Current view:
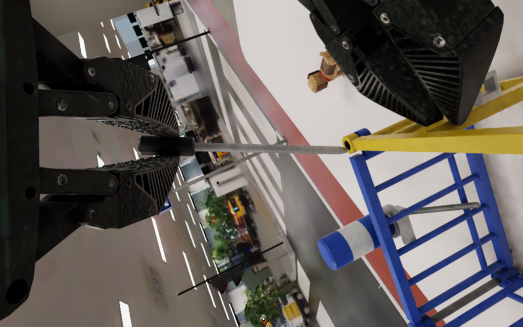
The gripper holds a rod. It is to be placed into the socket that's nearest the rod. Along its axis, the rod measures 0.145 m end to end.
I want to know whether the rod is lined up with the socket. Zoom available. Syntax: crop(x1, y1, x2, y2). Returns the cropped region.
crop(280, 110, 380, 210)
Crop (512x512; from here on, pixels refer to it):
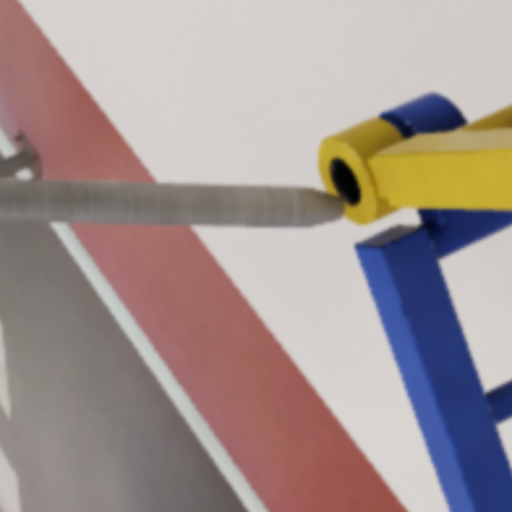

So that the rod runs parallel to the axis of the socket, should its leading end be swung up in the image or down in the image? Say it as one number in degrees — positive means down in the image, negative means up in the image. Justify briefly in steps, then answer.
Leading end at (339, 208)
30 mm back along its center line: (142, 203)
If it were straight, that would be at (159, 290)
The difference has a component of 85.9 px up in the image
At about 7.07 px/mm, that's 85.9 / 7.07 = 12.1 mm
Its rear end leans asin(12.1 / 30) = 24° that way, so its leading end points down in the image
=> -24

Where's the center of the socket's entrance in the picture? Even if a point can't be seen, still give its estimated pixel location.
(344, 182)

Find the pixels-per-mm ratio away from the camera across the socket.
3.2

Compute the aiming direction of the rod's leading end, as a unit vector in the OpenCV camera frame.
[0.98, 0.01, 0.20]

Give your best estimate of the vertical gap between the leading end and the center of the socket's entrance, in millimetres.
2.2

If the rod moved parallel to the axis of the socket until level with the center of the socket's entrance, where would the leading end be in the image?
(352, 202)
